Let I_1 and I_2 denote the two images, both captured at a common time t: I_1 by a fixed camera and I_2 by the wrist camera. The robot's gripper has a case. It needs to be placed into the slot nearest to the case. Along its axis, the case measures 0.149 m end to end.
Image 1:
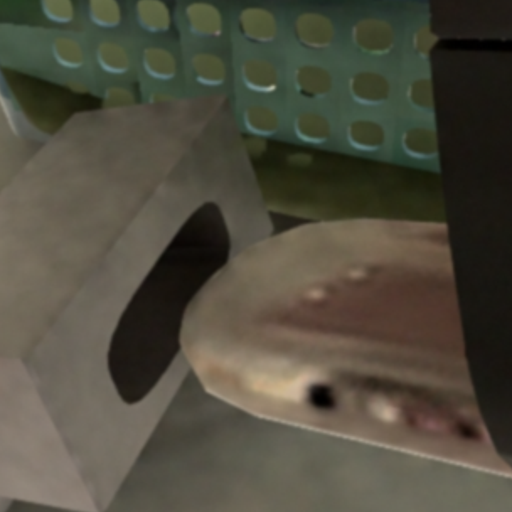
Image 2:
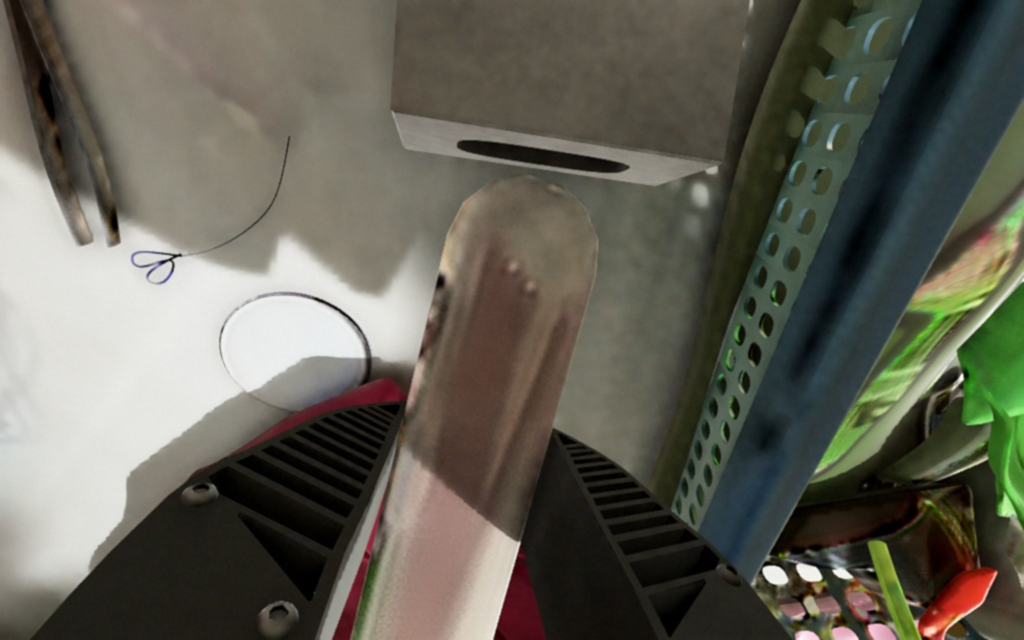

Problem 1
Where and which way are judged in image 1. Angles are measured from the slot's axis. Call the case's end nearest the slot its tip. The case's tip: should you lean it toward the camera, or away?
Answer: toward
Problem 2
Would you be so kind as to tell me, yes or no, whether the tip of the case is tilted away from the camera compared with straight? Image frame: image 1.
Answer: Yes
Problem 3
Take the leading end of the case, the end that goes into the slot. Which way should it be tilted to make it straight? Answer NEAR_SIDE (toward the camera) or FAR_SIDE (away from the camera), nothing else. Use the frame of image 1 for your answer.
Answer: NEAR_SIDE
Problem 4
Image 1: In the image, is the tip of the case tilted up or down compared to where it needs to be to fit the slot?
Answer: up
